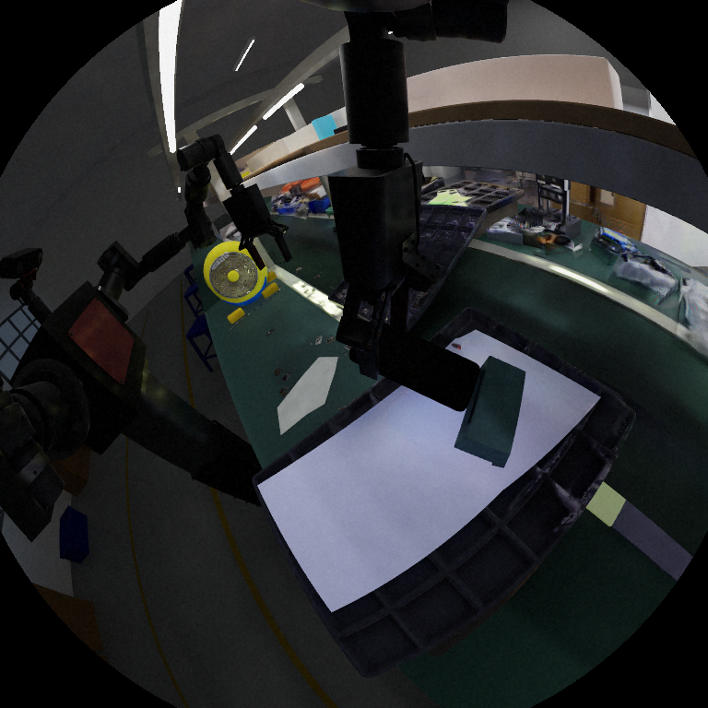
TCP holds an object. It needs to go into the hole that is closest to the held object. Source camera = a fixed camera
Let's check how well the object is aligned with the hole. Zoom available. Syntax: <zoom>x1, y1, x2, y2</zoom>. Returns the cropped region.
<zoom>370, 290, 550, 470</zoom>
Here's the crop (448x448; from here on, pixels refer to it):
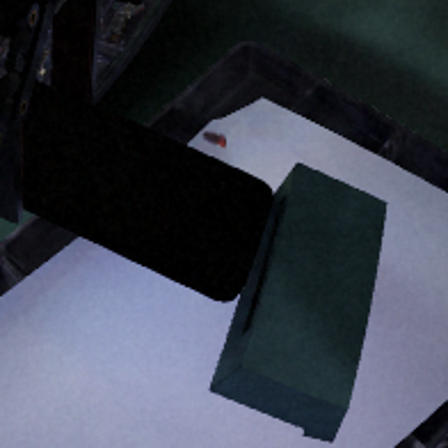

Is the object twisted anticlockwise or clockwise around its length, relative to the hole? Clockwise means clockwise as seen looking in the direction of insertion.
Anticlockwise

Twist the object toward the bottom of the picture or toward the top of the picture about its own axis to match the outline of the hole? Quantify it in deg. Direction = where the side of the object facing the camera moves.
7.0° down

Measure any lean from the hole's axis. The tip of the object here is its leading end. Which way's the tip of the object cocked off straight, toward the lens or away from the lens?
Toward

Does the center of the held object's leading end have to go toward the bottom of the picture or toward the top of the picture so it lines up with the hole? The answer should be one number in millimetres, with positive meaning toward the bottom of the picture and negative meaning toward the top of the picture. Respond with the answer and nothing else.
6.4

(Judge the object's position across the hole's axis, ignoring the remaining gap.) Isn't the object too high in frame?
Yes

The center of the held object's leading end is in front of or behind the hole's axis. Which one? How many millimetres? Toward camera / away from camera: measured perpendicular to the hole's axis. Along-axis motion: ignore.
Unclear from this view: somewhere between 2.0 mm in front and 18.0 mm behind. A closer look or another angle would help.
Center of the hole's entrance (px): (265, 262)
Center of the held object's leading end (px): (258, 244)
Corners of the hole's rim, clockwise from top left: (286, 193), (249, 329), (241, 336), (278, 203)
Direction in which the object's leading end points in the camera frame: [0.86, 0.40, -0.32]
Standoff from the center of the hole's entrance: 4.2 mm
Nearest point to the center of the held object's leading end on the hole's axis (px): (258, 259)
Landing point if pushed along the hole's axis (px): (266, 247)
